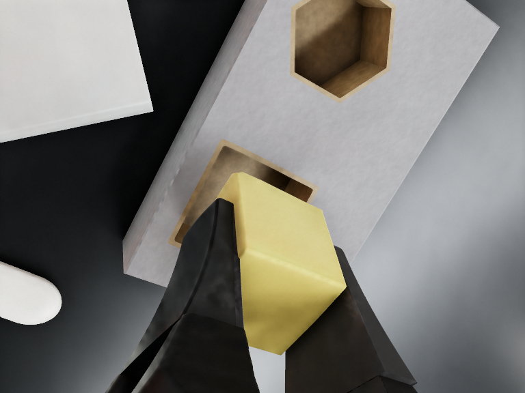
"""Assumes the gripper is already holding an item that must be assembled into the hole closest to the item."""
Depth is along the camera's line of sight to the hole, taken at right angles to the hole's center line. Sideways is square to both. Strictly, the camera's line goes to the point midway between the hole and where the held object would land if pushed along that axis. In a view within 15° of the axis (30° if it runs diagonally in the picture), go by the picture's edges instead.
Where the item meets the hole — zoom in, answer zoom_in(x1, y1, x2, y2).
zoom_in(110, 60, 400, 350)
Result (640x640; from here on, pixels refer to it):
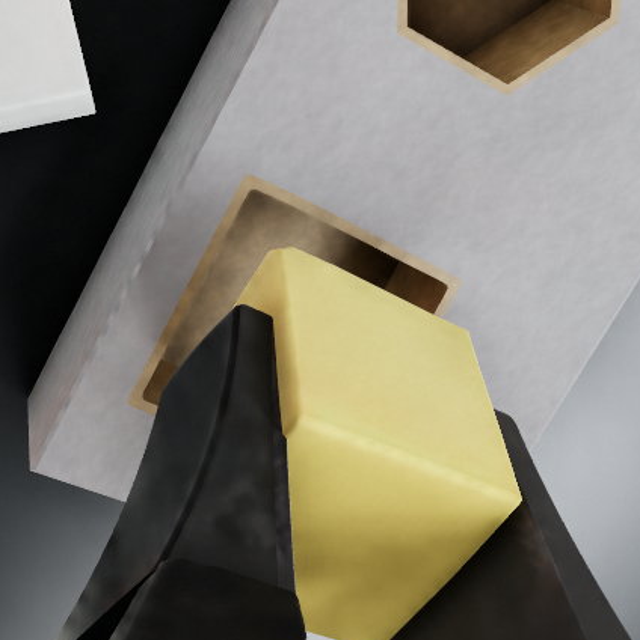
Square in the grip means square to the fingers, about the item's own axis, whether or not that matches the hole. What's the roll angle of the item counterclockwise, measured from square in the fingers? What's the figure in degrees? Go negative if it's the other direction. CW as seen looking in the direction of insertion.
1
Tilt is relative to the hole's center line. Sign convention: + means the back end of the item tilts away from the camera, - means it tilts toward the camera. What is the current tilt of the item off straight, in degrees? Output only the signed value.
+10
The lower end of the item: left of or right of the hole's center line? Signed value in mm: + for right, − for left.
0.5
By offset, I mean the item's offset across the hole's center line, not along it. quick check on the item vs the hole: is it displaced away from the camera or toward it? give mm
toward the camera, 0.9 mm
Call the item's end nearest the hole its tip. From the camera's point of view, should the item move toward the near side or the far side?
Toward the far side.
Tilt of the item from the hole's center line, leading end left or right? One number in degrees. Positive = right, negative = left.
13
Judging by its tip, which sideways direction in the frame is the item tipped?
Right
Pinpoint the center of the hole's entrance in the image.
(297, 342)
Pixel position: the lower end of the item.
(315, 367)
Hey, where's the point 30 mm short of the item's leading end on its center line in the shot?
(339, 514)
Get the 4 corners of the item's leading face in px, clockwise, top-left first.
(277, 237), (473, 327), (348, 476), (160, 406)
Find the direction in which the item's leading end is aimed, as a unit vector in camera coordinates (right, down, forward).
[-0.12, -0.59, 0.80]
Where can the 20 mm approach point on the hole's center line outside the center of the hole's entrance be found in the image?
(329, 396)
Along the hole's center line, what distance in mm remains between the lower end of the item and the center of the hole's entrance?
11.9 mm
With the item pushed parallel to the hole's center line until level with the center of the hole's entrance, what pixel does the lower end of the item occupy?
(298, 336)
